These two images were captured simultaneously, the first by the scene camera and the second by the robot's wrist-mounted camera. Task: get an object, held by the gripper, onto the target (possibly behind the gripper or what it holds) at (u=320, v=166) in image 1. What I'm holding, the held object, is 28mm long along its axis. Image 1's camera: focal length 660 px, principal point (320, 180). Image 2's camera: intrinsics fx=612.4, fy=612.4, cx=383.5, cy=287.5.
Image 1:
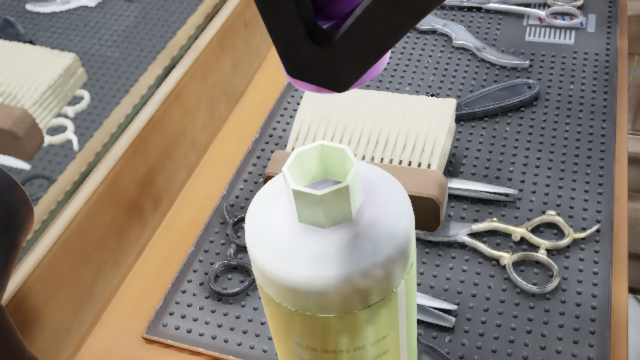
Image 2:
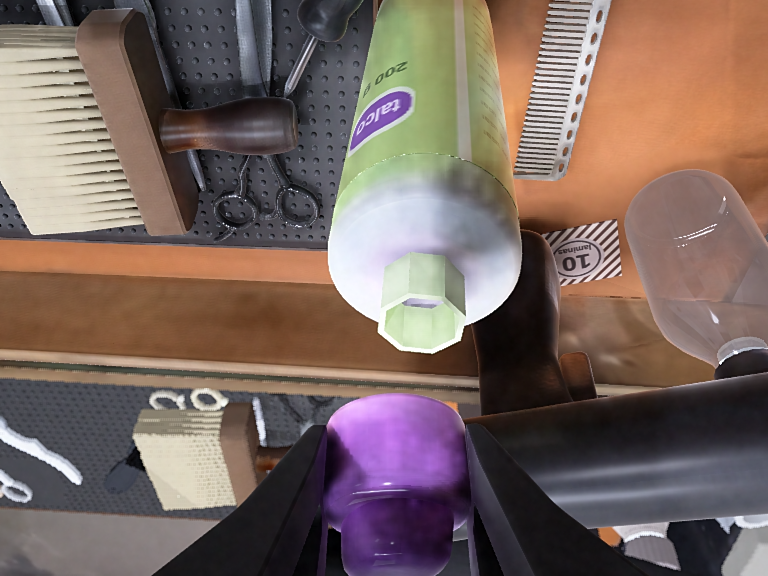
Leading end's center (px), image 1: (337, 59)
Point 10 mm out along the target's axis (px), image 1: (316, 140)
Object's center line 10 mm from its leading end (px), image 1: (329, 26)
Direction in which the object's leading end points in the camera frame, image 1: [0.20, 0.66, 0.73]
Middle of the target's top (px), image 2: (421, 324)
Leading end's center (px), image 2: (395, 427)
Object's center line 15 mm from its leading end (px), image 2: (397, 501)
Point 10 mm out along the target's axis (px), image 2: (419, 356)
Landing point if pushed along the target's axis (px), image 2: (403, 304)
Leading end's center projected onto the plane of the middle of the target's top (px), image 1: (347, 159)

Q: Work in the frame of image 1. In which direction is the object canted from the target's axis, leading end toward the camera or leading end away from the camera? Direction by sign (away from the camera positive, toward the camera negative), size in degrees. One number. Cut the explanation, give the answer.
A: 3

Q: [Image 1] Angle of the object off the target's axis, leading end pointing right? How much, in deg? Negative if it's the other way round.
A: 6

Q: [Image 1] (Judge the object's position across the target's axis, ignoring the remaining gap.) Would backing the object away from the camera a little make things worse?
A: Yes

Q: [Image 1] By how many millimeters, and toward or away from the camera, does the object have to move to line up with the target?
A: 1 mm toward the camera.

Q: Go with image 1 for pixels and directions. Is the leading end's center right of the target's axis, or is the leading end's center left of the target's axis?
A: Right

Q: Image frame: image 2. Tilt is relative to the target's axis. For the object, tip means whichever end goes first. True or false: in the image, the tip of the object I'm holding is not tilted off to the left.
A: False

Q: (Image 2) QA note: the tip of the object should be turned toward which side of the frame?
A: Right
